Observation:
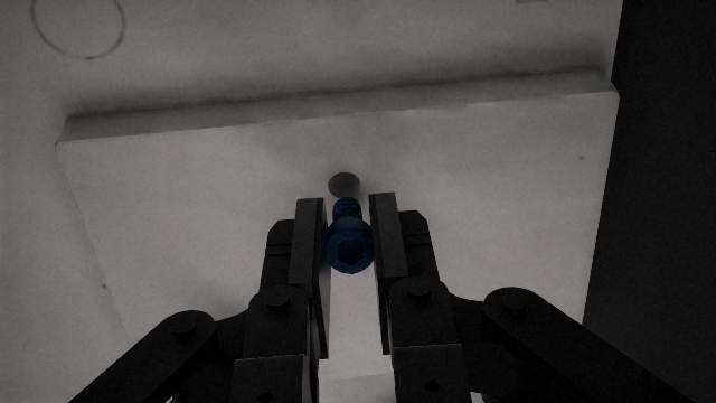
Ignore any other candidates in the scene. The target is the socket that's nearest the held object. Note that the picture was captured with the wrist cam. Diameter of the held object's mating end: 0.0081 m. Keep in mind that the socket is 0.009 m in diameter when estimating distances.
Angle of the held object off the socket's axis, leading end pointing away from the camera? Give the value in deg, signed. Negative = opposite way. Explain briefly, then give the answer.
Leading end at (346, 209)
20 mm back along its center line: (349, 238)
If it were straight, that would be at (350, 256)
The difference has a component of 16.6 px closer to the camera
At about 2.91 px/mm, that's 16.6 / 2.91 = 5.7 mm
Its tail end leans asin(5.7 / 20) = 17° that way, so its leading end points farther from the camera
Answer: 17
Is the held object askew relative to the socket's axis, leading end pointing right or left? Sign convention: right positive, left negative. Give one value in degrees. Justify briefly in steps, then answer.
Leading end at (346, 209)
20 mm back along its center line: (349, 238)
If it were straight, that would be at (350, 256)
The difference has a component of 0.0 px right
At about 3.86 px/mm, that's 0.0 / 3.86 = 0.0 mm
Its tail end leans asin(0.0 / 20) = 0° that way
Answer: 0
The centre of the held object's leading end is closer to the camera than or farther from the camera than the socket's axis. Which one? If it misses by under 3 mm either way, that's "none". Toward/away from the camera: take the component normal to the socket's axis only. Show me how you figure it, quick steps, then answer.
Leading end at (346, 209), socket at (344, 185)
Gap along the axis ≈ 3.4 mm
Pushed straight in, it lands at (346, 202)
Its miss has a component of 16.4 px farther from the camera
Scale that way ≈ 2.82 px/mm
Offset = 16.4 / 2.82 = 5.8 mm
Answer: farther
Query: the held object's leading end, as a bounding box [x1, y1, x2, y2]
[332, 195, 361, 223]
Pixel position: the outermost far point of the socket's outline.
(345, 198)
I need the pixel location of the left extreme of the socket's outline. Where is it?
(328, 187)
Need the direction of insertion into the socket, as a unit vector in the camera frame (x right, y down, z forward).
[-0.06, -0.61, 0.79]
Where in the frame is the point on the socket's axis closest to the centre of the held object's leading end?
(345, 193)
